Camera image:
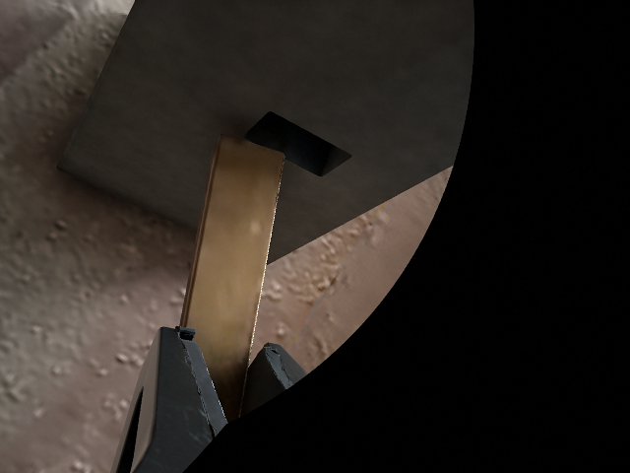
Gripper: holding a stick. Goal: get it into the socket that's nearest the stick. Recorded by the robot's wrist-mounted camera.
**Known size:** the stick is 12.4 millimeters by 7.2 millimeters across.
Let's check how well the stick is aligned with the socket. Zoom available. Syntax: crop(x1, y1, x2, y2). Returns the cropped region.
crop(90, 20, 430, 360)
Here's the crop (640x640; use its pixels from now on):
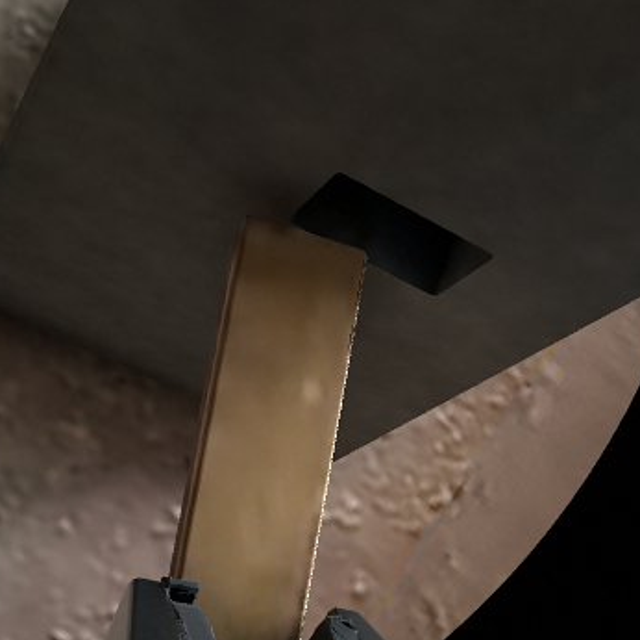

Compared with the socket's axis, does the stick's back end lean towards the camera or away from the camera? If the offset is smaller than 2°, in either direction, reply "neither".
Away

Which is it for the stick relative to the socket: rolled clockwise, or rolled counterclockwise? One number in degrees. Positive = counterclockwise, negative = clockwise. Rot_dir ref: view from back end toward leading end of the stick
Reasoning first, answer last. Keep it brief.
Across its leading end, its midline runs from [238, 225] to [359, 257]
Matched to the socket, that would run from [240, 222] to [356, 260]
So it's rolled about 8° counterclockwise
Answer: +8

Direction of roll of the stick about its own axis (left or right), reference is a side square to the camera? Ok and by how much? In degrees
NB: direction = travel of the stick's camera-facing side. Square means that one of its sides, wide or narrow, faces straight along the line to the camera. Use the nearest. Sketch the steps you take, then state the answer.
Across its leading end, its midline runs from [238, 225] to [359, 257]
Square to the camera, that would run from [237, 230] to [361, 253]
So it's rolled about 10° right
Answer: 10° right

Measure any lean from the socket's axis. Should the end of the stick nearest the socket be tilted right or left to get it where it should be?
right

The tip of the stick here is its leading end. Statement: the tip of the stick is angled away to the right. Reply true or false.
false

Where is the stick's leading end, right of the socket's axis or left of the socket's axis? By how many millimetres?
8.2 mm left

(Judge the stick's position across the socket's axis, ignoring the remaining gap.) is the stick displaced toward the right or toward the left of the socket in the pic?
toward the left
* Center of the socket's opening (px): [389, 238]
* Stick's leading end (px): [299, 241]
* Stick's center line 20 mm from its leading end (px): [266, 434]
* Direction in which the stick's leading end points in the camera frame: [0.13, -0.94, 0.31]
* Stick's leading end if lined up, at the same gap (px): [382, 261]
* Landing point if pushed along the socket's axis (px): [307, 218]
